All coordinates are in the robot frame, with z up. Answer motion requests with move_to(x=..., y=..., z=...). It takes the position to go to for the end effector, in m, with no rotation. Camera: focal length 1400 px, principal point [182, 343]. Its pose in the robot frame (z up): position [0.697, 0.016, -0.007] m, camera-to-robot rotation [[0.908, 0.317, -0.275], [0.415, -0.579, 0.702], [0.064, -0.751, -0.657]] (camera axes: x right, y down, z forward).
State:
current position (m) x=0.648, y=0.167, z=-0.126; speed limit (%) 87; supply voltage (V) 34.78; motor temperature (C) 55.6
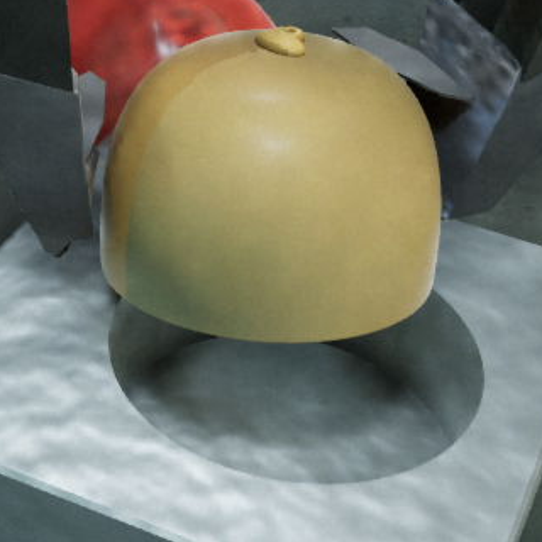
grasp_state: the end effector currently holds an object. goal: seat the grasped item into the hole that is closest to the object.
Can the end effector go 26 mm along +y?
move_to(x=0.648, y=0.193, z=-0.126)
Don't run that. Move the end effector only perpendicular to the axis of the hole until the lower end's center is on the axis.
move_to(x=0.656, y=0.160, z=-0.126)
